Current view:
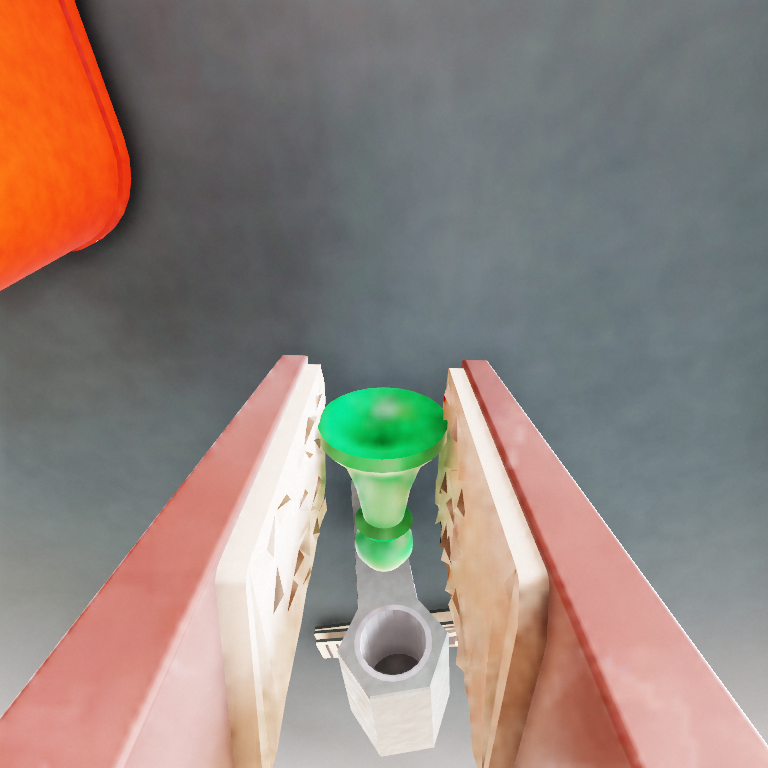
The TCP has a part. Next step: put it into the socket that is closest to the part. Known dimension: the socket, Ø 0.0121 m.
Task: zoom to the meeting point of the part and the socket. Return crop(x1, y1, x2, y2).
crop(170, 358, 580, 768)
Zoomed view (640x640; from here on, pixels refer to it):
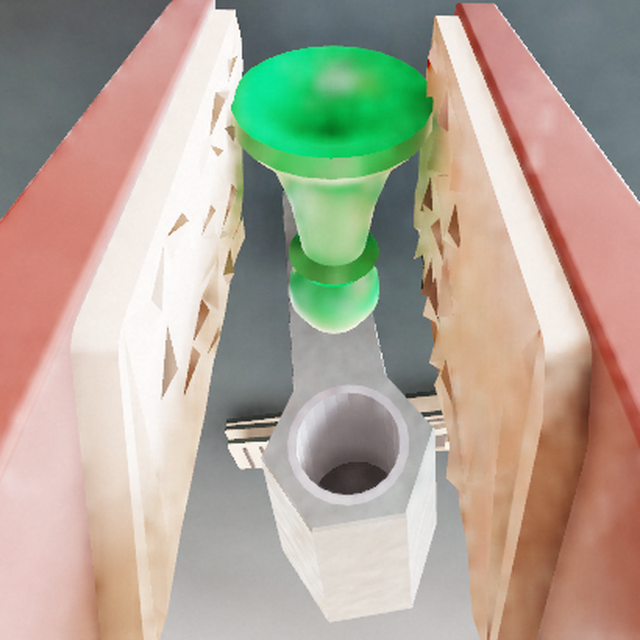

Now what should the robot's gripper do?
Tilt the part's rear end 4.4° left and 3.3° closer to the camera, pivoting on its leading end. Then guide it straight in.
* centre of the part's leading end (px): [334, 315]
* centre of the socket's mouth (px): [348, 440]
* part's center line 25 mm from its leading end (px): [332, 108]
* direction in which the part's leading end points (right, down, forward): [0.01, 0.87, 0.48]
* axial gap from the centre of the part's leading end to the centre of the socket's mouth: 23 mm
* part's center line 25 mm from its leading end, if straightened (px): [310, 120]
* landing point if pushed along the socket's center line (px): [349, 440]
